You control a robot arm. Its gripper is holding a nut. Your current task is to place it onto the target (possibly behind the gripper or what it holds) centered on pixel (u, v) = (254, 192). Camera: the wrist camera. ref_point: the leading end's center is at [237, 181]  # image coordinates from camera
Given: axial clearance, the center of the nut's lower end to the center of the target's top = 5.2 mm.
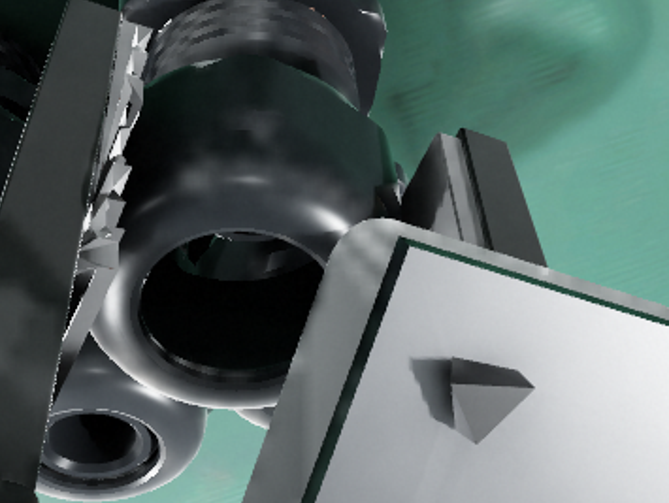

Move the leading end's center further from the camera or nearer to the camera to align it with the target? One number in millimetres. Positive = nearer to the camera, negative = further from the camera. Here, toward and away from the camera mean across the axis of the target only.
-7.2
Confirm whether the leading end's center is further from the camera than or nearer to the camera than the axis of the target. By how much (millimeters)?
7.2 mm nearer
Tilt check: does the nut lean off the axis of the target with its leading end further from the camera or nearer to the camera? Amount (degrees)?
9° further
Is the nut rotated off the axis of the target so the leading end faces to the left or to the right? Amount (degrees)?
1° right
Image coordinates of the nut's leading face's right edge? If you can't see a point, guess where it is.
[382, 176]
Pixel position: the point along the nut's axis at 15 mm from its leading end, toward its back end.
[237, 251]
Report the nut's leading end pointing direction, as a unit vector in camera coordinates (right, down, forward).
[-0.03, -0.58, 0.81]
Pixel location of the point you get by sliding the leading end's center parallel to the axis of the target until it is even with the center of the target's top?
[236, 154]
